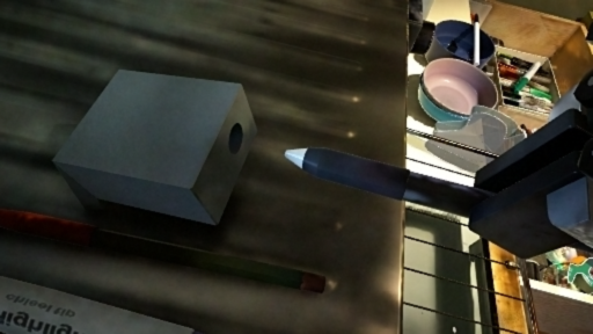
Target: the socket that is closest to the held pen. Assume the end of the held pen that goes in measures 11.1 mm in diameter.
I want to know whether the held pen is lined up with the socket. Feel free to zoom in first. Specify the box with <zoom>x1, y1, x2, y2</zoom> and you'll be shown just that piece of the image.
<zoom>130, 20, 350, 240</zoom>
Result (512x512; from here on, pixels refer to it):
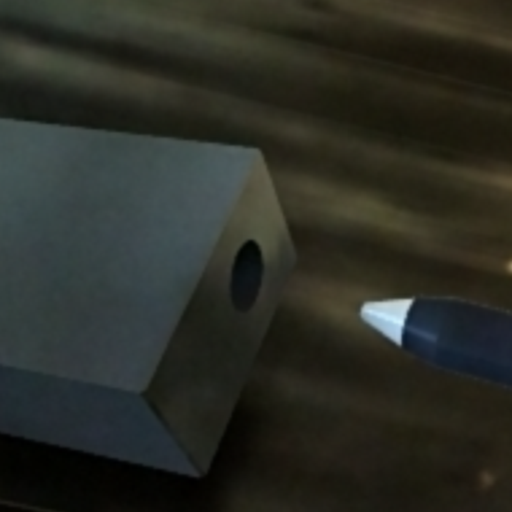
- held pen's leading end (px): [363, 310]
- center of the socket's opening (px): [247, 276]
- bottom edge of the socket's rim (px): [241, 313]
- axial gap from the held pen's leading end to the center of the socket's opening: 20.1 mm
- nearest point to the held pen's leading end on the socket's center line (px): [364, 295]
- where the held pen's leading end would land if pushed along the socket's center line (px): [246, 291]
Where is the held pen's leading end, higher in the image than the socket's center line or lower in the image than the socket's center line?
lower
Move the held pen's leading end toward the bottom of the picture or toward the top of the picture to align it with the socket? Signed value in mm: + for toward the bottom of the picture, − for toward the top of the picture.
-2.4
